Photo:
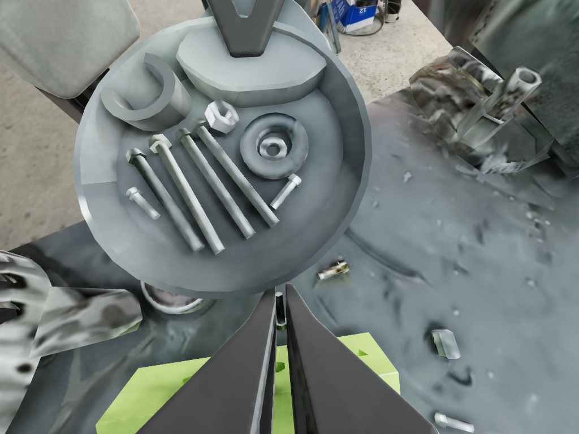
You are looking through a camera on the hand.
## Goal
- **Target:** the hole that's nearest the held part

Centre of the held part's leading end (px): [282, 327]
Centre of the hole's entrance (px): [277, 367]
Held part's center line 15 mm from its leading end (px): [278, 297]
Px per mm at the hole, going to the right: 2.2
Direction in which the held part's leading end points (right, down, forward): [0.09, 0.97, 0.23]
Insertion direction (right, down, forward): [0.11, 0.99, 0.09]
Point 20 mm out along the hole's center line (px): [272, 325]
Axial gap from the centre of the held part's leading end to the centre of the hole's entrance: 19.3 mm
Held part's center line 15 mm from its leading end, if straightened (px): [278, 295]
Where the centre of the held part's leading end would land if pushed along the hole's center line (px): [286, 367]
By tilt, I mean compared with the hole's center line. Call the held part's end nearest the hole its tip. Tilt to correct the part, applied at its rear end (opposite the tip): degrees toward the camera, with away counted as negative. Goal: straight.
-8°
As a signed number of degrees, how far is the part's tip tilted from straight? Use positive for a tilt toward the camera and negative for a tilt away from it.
-8°
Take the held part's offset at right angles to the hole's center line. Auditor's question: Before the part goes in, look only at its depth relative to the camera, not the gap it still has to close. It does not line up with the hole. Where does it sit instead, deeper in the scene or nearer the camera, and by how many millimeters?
Nearer the camera, 1.3 mm
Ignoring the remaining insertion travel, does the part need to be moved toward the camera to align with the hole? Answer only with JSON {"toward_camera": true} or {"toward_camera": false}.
{"toward_camera": false}
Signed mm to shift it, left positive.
4.1 mm
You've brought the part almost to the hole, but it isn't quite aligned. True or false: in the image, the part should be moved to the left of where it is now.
True
